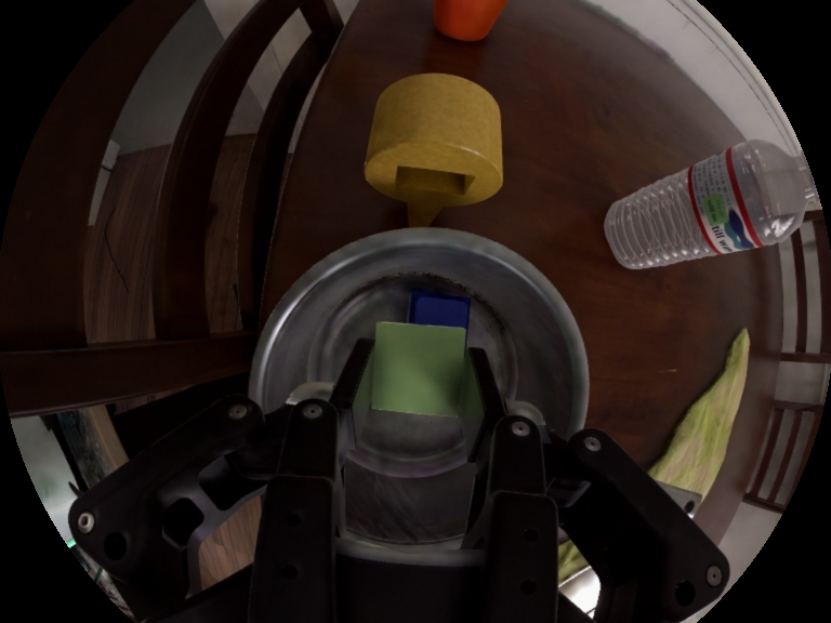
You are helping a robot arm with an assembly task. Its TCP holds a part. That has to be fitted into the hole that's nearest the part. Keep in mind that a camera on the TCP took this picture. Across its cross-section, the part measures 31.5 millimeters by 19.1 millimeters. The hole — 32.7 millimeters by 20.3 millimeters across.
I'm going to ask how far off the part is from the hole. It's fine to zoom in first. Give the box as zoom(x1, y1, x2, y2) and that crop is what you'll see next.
zoom(160, 110, 610, 560)
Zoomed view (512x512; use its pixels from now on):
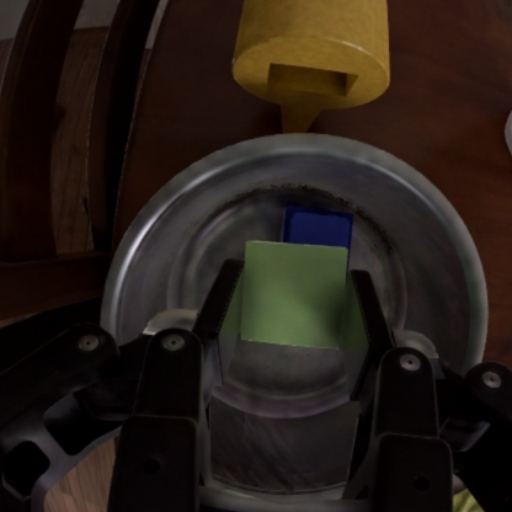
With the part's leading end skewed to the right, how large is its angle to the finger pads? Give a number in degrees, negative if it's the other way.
-2
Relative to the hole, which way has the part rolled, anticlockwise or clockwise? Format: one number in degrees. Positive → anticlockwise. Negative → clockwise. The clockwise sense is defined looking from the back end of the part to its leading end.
11
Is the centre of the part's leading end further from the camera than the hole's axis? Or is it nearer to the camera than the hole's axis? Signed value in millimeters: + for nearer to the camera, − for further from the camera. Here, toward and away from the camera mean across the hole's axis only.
4.9
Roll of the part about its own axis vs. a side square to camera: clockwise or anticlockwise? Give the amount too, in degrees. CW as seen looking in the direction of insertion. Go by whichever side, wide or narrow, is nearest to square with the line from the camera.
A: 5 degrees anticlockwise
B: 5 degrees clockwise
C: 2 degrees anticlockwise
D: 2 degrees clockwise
A
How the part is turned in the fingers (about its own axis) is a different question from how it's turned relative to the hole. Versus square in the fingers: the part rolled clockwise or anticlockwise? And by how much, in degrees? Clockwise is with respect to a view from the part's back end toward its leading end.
anticlockwise, 6 degrees
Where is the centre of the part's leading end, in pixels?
[298, 244]
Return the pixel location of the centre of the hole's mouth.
[310, 80]
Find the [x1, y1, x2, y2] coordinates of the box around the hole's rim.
[266, 62, 359, 96]
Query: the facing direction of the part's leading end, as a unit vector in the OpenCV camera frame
[0.07, -1.00, 0.03]
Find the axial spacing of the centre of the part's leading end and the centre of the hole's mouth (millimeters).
61.3 mm
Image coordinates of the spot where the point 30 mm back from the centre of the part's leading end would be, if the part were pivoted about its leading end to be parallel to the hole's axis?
[291, 331]
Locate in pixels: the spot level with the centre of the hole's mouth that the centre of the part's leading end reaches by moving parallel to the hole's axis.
[312, 74]
